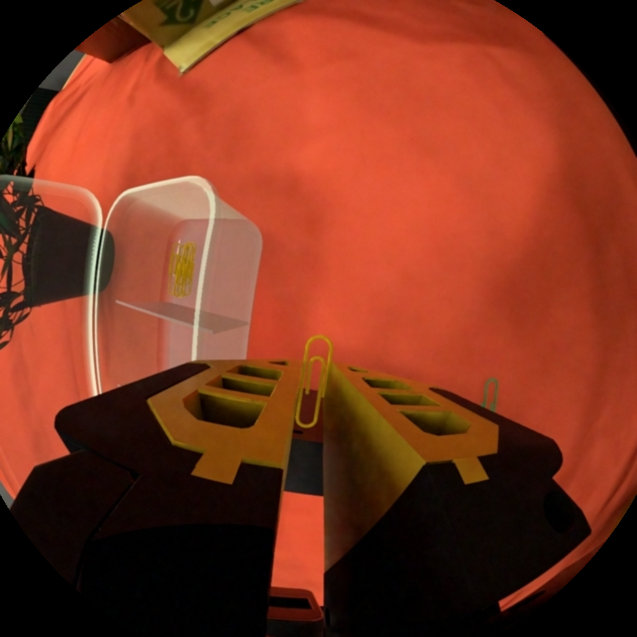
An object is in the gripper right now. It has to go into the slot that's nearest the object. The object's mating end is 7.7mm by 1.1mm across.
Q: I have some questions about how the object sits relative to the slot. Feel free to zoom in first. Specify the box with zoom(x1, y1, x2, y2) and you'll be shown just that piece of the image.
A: zoom(250, 360, 350, 460)
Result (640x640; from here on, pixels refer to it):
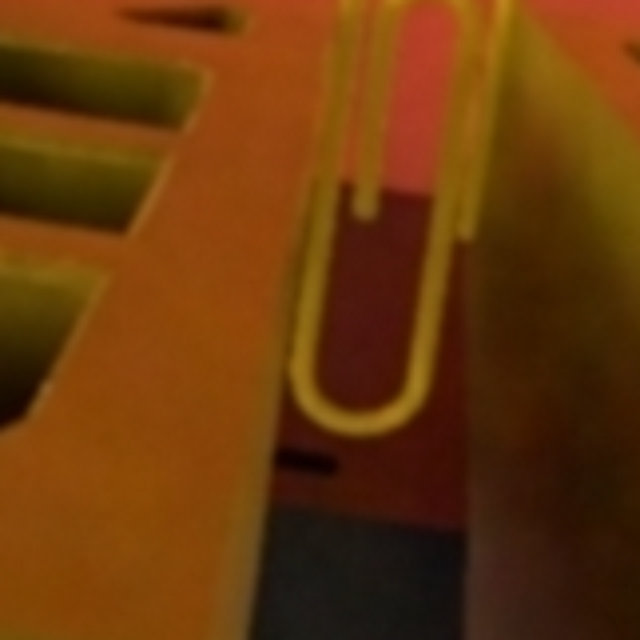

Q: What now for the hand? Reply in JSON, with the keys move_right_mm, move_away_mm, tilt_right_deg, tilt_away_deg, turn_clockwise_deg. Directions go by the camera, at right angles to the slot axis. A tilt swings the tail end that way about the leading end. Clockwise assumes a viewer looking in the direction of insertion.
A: {"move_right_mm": -4.7, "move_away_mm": 0.2, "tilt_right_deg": 1, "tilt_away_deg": 1, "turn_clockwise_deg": 3}
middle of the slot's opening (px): (264, 454)
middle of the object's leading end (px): (352, 432)
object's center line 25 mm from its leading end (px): (410, 23)
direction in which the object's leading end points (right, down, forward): [-0.14, 0.98, 0.14]
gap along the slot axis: 2.6 mm
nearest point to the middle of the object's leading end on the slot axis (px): (270, 416)
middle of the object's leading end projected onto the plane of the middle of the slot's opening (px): (345, 469)
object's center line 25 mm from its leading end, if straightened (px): (421, 22)
